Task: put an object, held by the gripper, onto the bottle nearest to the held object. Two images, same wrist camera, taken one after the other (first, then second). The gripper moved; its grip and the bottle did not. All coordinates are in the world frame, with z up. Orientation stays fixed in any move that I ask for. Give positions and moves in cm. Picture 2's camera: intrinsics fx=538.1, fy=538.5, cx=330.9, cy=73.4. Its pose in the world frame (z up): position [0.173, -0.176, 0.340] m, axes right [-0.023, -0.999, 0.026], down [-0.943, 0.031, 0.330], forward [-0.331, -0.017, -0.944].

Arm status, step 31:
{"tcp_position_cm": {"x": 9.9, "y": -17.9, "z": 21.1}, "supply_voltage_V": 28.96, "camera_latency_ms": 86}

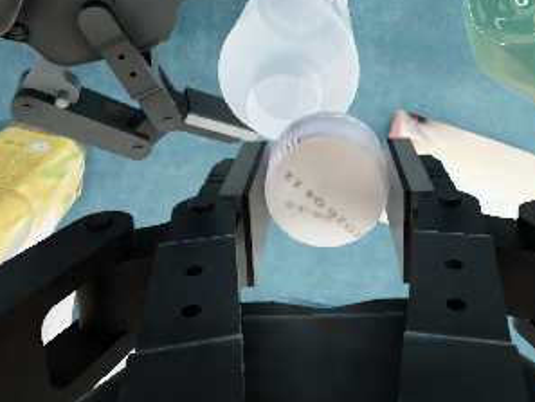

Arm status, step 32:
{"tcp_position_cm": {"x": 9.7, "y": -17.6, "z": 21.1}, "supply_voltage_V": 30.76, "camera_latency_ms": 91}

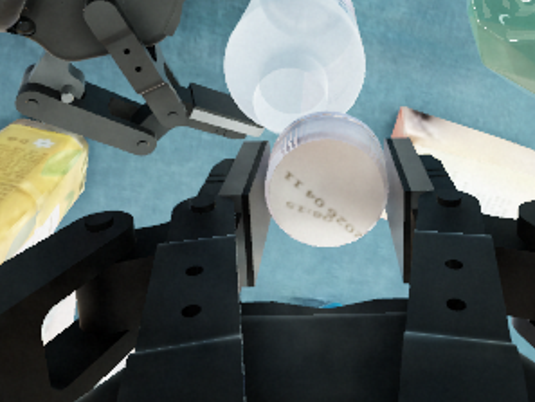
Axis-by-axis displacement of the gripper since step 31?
{"x": -0.2, "y": 0.3, "z": 0.0}
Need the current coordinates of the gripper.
{"x": 9.7, "y": -17.6, "z": 21.1}
